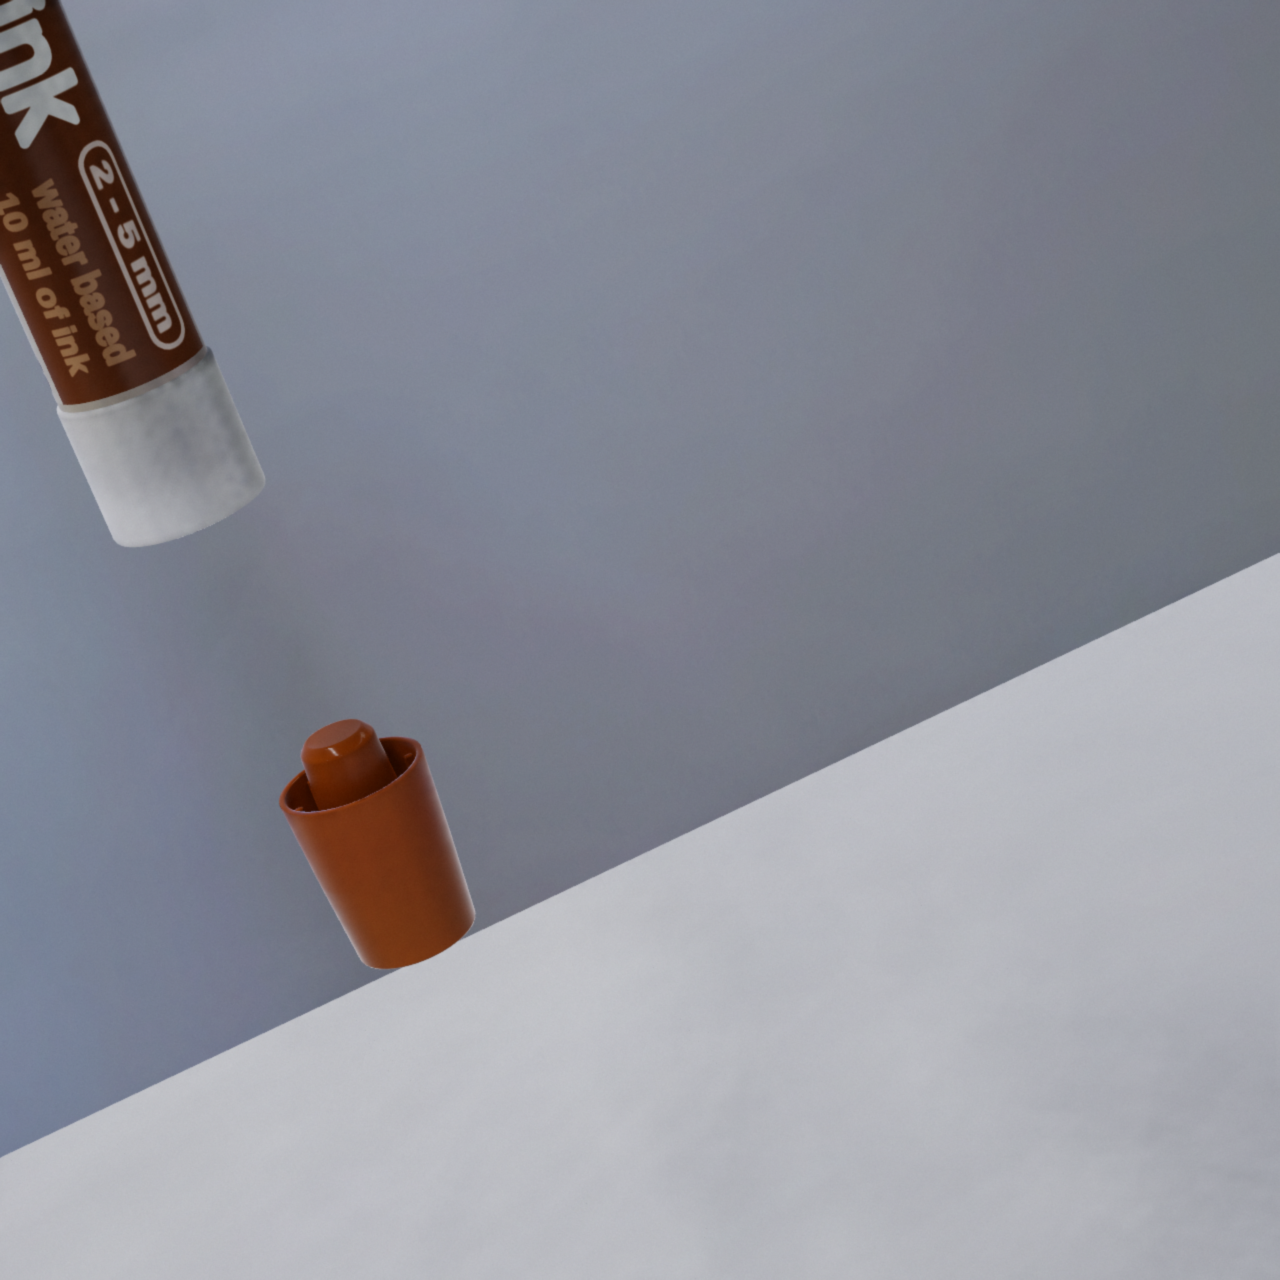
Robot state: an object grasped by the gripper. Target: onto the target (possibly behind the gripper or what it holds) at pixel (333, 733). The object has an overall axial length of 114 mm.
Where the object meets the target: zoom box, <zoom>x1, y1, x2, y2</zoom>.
<zoom>0, 180, 740, 920</zoom>
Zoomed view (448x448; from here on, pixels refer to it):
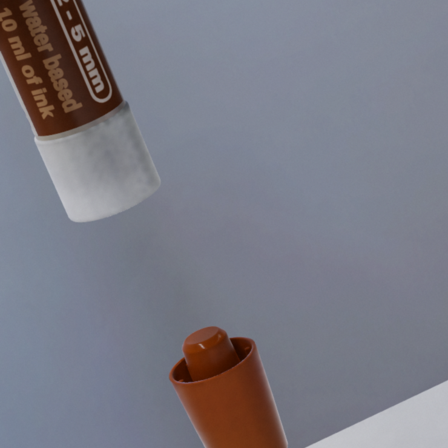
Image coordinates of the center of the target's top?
[201, 335]
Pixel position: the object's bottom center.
[115, 200]
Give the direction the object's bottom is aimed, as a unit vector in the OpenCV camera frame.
[0.32, 0.87, 0.37]
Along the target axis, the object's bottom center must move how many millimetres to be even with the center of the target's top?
33 mm
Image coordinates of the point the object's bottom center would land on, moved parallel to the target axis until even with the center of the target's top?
[181, 353]
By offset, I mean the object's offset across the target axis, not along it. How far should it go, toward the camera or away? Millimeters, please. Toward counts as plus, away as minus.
-5 mm
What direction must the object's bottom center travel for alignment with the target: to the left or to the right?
Right
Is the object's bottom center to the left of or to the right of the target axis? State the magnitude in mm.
5 mm left
